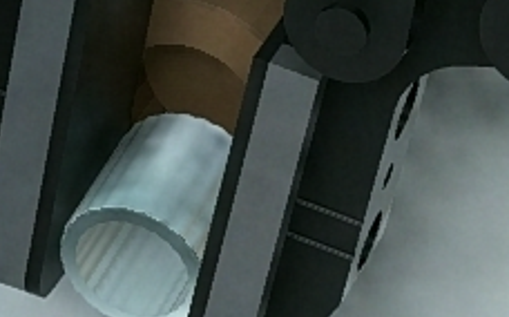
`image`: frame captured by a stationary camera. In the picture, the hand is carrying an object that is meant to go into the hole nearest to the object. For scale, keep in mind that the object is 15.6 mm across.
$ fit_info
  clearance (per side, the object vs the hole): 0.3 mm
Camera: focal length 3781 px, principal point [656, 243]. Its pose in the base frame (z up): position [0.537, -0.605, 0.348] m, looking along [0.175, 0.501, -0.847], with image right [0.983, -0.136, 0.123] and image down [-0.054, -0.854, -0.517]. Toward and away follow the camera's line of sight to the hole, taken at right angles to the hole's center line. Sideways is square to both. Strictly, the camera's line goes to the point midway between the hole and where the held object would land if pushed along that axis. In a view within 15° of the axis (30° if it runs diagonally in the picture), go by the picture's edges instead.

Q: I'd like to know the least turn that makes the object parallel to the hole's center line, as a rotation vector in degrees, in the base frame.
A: [-7, 4, 0]
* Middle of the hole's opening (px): [184, 115]
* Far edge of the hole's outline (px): [146, 167]

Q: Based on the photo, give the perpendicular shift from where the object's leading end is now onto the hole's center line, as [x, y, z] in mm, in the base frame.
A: [-1.5, 3.0, 4.4]
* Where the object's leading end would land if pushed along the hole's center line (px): [200, 162]
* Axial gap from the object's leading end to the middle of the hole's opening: 2 mm
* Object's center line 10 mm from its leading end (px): [156, 230]

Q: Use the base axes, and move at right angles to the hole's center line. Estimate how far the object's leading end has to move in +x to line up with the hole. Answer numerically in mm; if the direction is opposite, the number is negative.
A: -1
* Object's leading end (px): [193, 171]

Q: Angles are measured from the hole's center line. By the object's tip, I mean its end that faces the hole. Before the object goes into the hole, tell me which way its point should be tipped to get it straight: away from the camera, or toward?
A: Away

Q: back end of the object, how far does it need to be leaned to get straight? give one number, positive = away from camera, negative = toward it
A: -7°

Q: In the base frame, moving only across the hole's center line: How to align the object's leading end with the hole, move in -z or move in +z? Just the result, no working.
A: +z

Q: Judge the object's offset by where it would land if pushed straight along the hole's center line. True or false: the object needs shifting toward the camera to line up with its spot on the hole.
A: True

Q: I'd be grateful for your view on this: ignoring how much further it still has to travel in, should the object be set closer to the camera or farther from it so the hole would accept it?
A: closer
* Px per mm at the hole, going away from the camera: 7.9
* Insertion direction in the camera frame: [0.25, -0.50, 0.83]
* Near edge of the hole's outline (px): [222, 61]

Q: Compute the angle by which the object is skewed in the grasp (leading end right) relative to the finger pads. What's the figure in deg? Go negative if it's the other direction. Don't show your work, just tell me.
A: 0
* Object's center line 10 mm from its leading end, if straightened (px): [158, 219]
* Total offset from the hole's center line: 6 mm
